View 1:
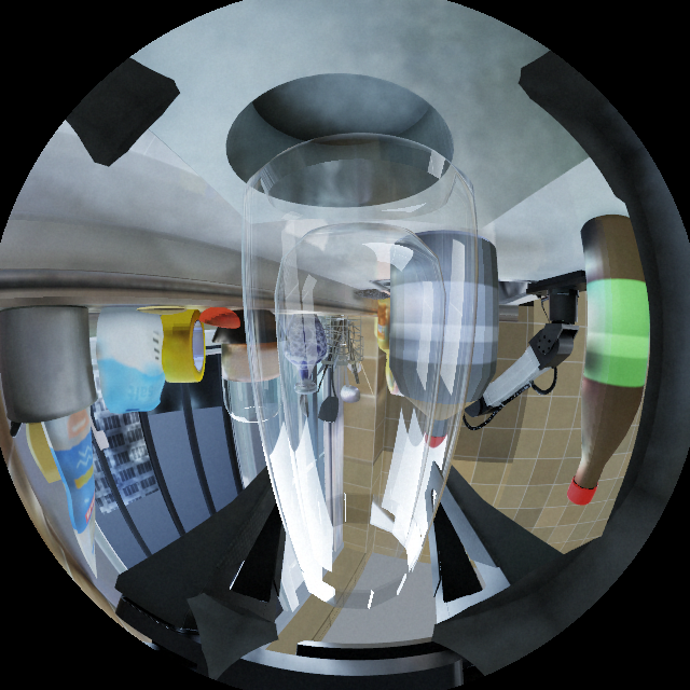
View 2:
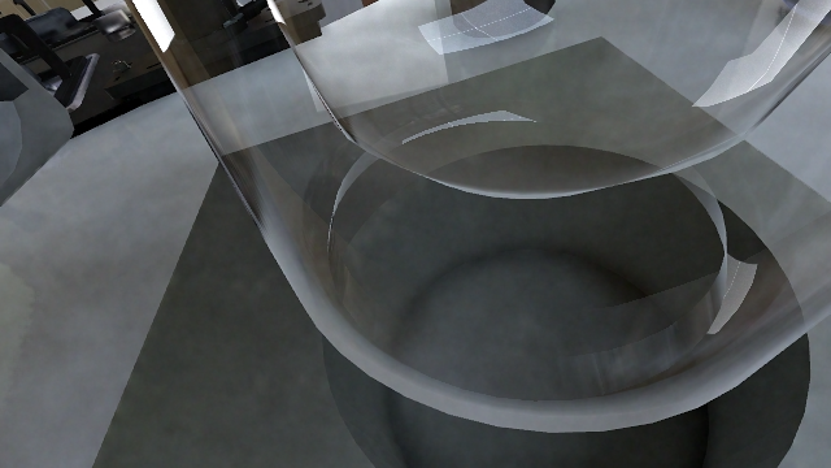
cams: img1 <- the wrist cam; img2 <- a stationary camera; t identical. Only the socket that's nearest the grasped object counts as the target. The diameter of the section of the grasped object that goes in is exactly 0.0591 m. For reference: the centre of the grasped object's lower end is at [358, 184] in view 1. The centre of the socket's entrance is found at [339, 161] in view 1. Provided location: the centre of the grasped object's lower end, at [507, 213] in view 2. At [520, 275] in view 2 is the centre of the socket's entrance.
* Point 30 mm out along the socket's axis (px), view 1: [337, 259]
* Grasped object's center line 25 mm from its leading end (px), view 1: [360, 273]
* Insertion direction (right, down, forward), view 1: [0.01, -1.00, -0.09]
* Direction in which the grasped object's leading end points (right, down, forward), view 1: [-0.01, -0.97, -0.24]
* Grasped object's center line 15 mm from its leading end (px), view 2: [517, 115]
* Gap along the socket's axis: 8.0 mm
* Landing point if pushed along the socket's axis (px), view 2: [511, 248]
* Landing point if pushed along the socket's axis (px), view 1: [358, 162]
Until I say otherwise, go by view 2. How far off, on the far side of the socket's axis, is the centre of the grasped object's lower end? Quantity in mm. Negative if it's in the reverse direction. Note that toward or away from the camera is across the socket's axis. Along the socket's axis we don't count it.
5.2
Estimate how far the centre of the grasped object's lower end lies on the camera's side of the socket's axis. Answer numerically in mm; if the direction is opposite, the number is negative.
-5.2
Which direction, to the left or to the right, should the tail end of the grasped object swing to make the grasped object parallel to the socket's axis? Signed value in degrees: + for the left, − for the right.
8.2
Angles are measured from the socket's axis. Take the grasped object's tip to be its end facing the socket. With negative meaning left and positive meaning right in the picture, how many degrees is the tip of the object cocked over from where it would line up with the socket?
-8.2°
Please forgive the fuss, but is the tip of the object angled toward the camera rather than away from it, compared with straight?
Yes
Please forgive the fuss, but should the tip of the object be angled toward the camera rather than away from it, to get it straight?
No
